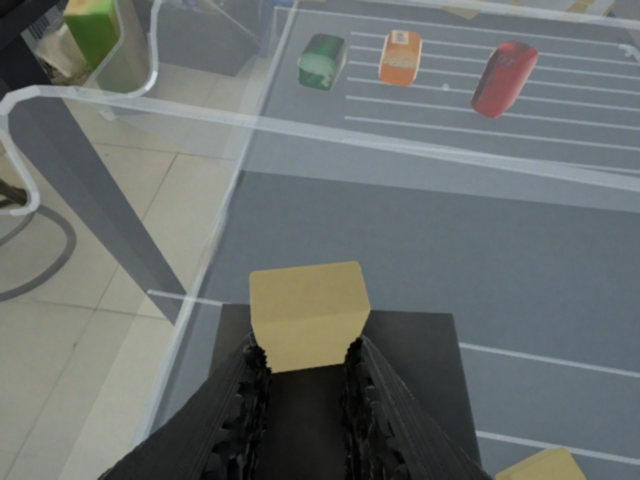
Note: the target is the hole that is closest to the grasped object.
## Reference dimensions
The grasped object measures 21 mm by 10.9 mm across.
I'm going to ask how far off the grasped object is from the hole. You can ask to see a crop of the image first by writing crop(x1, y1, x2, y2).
crop(210, 250, 400, 440)
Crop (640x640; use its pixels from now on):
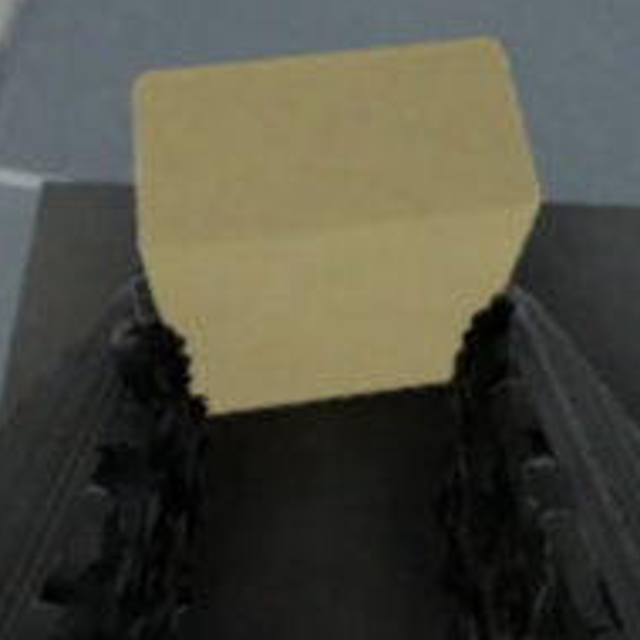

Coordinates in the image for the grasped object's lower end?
[320, 327]

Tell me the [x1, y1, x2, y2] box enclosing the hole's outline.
[174, 236, 475, 410]

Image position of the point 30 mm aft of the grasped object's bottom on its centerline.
[331, 151]

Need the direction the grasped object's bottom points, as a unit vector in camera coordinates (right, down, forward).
[-0.05, 0.57, 0.82]

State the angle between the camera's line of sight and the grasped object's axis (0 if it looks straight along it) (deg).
18°

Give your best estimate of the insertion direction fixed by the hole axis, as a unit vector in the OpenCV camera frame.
[-0.04, 0.56, 0.83]

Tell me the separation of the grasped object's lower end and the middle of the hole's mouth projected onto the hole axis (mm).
5 mm

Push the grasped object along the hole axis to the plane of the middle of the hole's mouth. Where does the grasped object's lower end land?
[320, 345]

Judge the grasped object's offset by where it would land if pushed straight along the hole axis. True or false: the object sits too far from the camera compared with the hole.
False

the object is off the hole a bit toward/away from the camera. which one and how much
toward, 2 mm

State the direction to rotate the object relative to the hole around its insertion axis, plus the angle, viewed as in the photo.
clockwise, 10°

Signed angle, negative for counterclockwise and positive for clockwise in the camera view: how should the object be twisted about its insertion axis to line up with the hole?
10°

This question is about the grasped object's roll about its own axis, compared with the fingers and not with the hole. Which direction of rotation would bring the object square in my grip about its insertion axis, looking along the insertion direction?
Clockwise

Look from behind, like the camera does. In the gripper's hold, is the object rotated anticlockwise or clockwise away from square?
It's rotated anticlockwise by 11 degrees.
